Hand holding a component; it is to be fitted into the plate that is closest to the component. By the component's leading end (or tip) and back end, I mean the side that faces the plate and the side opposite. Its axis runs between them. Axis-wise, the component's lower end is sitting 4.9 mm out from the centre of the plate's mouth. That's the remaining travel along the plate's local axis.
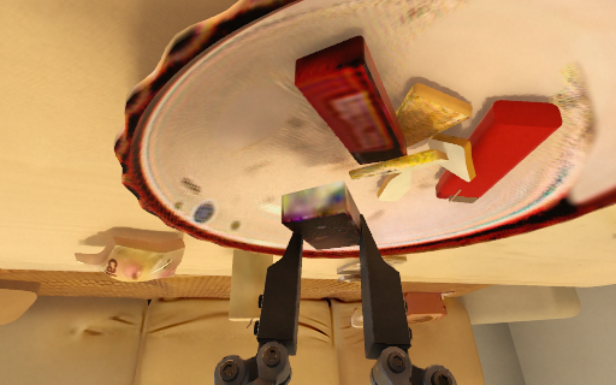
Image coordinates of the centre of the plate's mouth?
x=386, y=203
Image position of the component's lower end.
x=325, y=208
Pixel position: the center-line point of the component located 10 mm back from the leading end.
x=327, y=228
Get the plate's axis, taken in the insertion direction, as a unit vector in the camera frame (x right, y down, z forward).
[-0.04, -0.90, 0.43]
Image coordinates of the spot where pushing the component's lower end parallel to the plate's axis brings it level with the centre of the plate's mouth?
x=325, y=198
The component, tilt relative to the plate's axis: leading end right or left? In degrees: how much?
0°
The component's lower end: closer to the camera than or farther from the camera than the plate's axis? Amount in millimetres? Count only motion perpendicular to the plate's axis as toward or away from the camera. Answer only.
13.2 mm closer
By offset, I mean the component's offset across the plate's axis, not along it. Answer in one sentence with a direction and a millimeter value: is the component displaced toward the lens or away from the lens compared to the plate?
It is displaced 13.2 mm toward the lens.
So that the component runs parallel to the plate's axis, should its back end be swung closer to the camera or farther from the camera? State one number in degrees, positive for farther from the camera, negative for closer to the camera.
0
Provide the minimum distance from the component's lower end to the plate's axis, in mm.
31.4
